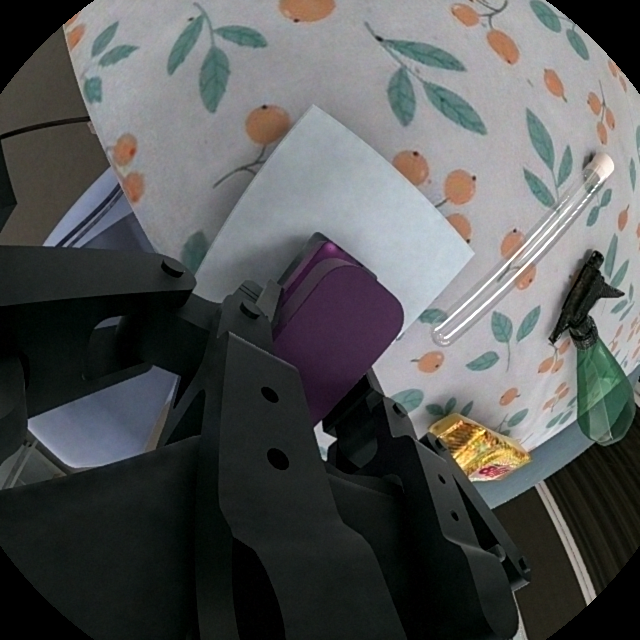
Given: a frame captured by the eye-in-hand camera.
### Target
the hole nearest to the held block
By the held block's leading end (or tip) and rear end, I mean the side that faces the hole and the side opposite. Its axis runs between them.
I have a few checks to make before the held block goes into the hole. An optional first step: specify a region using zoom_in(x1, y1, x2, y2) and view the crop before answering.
zoom_in(160, 160, 440, 440)
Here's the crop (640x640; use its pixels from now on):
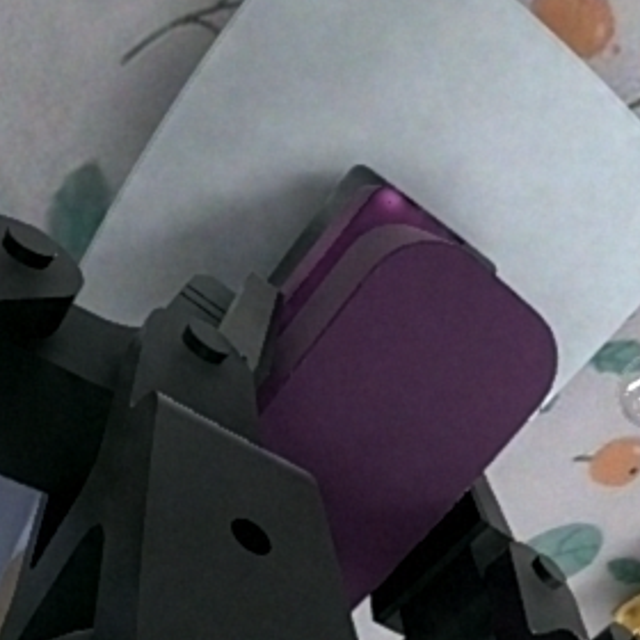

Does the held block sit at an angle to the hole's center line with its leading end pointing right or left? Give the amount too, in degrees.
Left, 4°

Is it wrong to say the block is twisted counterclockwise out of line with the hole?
Yes

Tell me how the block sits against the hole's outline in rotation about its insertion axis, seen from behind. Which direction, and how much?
Clockwise, 2 degrees

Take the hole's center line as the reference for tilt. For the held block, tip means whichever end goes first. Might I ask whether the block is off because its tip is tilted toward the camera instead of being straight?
No
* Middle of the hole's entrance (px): [327, 346]
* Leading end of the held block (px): [327, 371]
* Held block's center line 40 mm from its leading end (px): [350, 473]
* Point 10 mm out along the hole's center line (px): [327, 371]
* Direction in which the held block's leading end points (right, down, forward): [-0.13, -0.31, 0.94]
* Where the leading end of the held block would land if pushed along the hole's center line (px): [326, 348]
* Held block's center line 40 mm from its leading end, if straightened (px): [331, 524]
